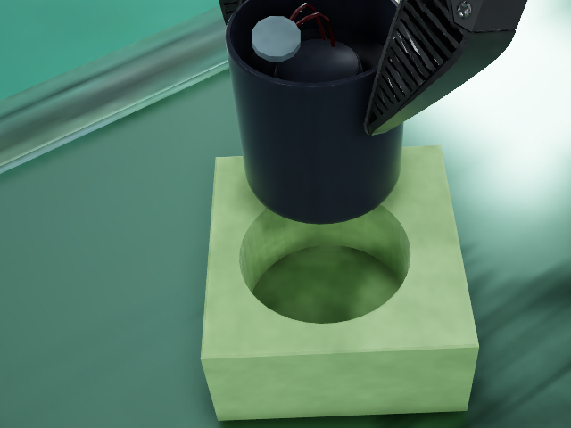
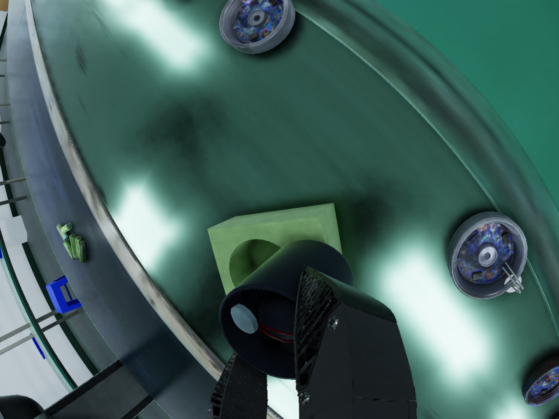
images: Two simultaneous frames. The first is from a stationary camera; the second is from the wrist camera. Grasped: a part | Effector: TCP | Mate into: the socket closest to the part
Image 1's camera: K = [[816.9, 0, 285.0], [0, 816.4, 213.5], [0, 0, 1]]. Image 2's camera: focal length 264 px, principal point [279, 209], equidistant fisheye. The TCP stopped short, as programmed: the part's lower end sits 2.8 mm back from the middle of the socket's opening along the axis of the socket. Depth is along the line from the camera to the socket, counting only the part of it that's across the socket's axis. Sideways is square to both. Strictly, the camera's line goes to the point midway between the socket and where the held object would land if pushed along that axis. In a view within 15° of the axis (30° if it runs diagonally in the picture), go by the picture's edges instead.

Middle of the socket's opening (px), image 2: [262, 277]
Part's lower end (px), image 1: [322, 167]
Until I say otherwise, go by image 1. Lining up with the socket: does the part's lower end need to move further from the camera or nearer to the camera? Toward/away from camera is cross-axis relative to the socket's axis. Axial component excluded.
Nearer
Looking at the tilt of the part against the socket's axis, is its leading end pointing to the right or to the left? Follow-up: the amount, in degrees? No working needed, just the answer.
0°
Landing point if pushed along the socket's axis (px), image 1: [323, 172]
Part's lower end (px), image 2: [311, 279]
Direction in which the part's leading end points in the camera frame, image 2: [0.40, -0.22, 0.89]
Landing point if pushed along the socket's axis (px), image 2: [312, 277]
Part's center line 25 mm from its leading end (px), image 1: [320, 122]
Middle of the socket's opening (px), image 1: [324, 252]
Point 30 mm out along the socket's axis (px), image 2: [243, 295]
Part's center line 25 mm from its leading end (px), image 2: [299, 296]
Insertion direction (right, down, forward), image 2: [0.40, -0.22, 0.89]
